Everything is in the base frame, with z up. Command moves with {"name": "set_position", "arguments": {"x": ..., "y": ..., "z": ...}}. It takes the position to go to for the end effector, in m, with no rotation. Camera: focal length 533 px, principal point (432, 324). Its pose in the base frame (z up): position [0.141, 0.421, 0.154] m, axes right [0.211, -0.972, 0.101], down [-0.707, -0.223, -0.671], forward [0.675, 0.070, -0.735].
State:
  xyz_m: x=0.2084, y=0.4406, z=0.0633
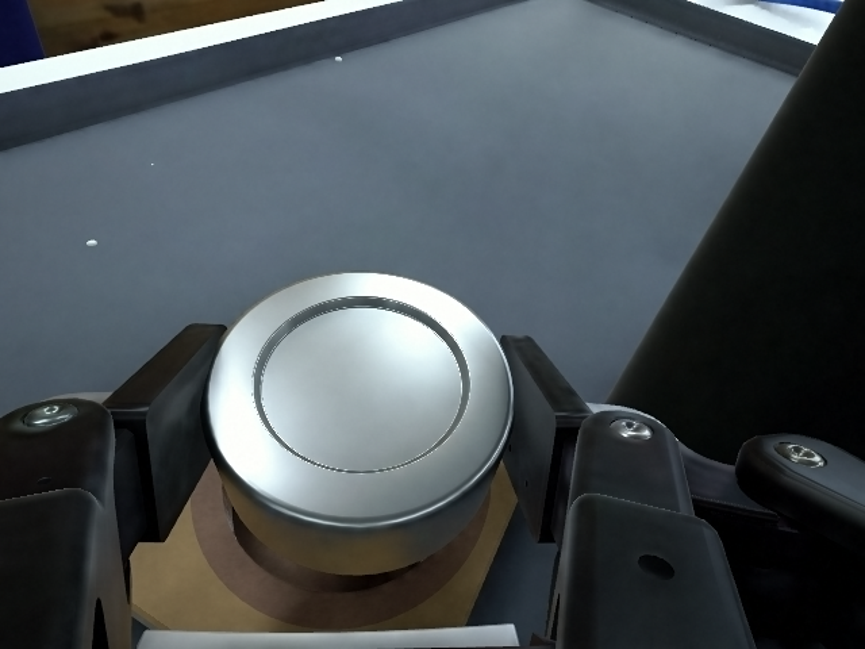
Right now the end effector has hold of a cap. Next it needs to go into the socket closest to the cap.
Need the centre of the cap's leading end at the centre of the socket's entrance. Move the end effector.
{"name": "set_position", "arguments": {"x": 0.2116, "y": 0.4456, "z": 0.0412}}
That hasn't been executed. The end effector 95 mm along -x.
{"name": "set_position", "arguments": {"x": 0.1134, "y": 0.4406, "z": 0.0633}}
